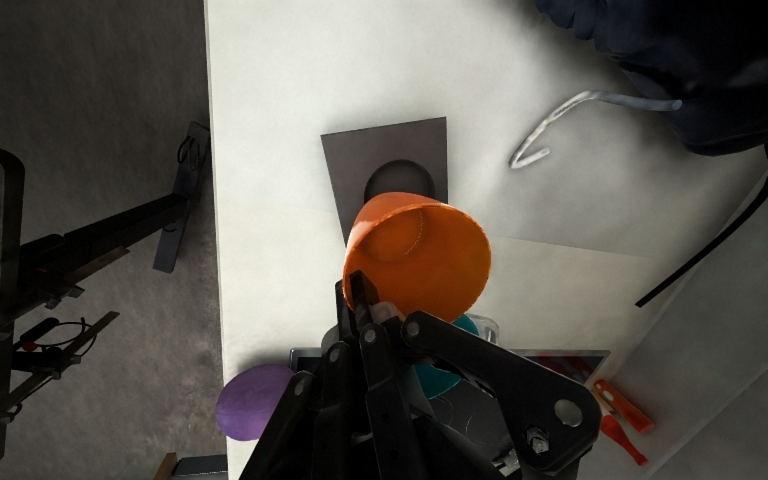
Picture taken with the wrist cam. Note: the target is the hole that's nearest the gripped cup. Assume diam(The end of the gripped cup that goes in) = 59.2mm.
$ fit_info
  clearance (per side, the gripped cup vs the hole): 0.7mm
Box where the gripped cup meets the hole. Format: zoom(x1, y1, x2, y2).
zoom(290, 120, 470, 300)
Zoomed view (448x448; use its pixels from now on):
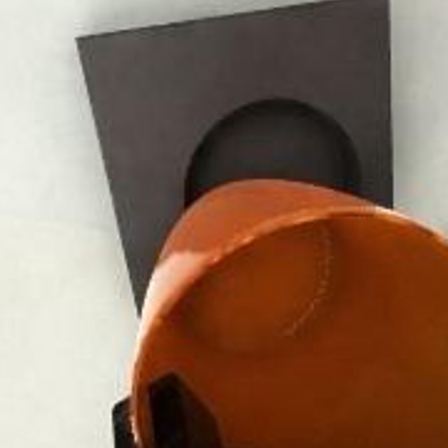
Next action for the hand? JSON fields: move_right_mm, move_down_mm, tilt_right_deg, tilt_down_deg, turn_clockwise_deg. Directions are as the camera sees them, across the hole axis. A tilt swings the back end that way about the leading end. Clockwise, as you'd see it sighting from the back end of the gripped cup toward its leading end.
{"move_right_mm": 11.9, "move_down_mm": -17.2, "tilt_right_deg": 0, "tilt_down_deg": -1, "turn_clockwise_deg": 0}
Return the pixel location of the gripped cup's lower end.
(247,259)
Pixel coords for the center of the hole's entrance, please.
(274,194)
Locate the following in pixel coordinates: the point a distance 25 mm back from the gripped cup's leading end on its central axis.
(265,290)
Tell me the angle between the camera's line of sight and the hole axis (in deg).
20
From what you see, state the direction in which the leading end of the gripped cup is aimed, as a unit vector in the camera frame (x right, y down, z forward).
[-0.18, -0.41, 0.89]
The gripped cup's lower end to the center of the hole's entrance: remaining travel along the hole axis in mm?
14 mm
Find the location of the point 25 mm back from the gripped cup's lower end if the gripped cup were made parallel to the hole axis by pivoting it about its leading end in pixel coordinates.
(265,289)
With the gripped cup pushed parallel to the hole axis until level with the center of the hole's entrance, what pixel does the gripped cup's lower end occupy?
(239,245)
